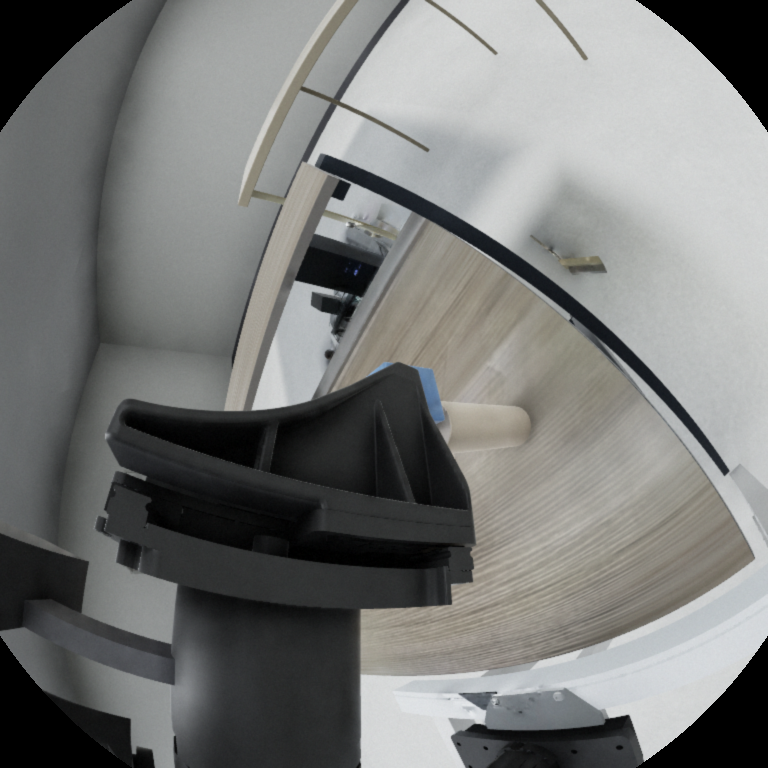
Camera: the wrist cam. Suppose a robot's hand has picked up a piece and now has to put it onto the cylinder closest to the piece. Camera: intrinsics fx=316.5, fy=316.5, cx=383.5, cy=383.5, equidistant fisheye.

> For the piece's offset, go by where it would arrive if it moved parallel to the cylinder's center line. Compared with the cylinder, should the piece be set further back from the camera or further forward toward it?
Further back
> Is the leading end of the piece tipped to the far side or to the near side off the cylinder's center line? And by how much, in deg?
near side, 0.6°
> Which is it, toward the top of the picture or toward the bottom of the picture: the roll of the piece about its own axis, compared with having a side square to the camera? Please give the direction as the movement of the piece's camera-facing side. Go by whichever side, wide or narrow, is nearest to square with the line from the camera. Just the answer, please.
up
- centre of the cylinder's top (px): (430, 427)
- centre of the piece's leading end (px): (419, 404)
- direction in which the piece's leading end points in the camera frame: [0.82, 0.08, 0.57]
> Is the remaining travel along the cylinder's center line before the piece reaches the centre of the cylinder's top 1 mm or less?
no
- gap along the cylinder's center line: 11.4 mm
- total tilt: 0.7°
